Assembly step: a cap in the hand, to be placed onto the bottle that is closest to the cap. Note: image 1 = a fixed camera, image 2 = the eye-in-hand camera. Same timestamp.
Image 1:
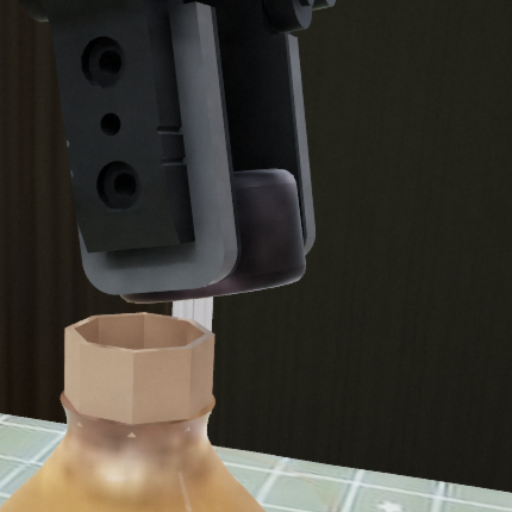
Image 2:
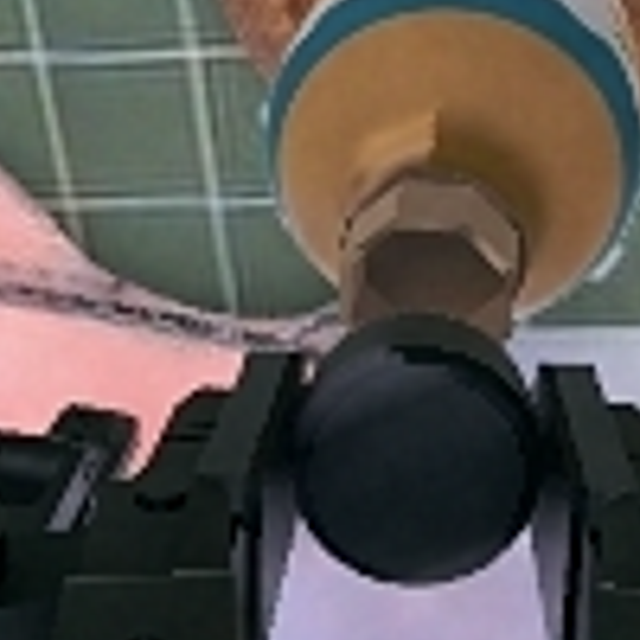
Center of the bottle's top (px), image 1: (139, 330)
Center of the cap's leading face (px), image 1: (213, 291)
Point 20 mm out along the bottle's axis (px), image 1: (143, 210)
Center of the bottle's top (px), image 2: (425, 299)
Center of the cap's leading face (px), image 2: (416, 417)
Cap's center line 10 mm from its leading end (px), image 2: (416, 449)
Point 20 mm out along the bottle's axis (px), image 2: (409, 385)
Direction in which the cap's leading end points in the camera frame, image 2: [-0.02, -0.20, 0.98]
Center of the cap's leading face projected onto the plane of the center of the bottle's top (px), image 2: (423, 381)
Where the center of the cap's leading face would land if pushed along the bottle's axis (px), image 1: (210, 342)
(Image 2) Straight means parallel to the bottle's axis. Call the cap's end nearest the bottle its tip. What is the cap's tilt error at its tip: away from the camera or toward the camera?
The tip is off by 14.0° away from the camera.
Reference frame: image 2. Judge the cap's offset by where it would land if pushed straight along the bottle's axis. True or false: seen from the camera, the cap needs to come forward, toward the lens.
True
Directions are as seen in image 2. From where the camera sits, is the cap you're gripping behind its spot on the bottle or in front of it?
Behind
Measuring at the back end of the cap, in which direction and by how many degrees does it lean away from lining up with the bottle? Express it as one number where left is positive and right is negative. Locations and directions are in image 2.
-3.5°
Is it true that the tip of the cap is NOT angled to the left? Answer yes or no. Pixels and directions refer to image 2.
no
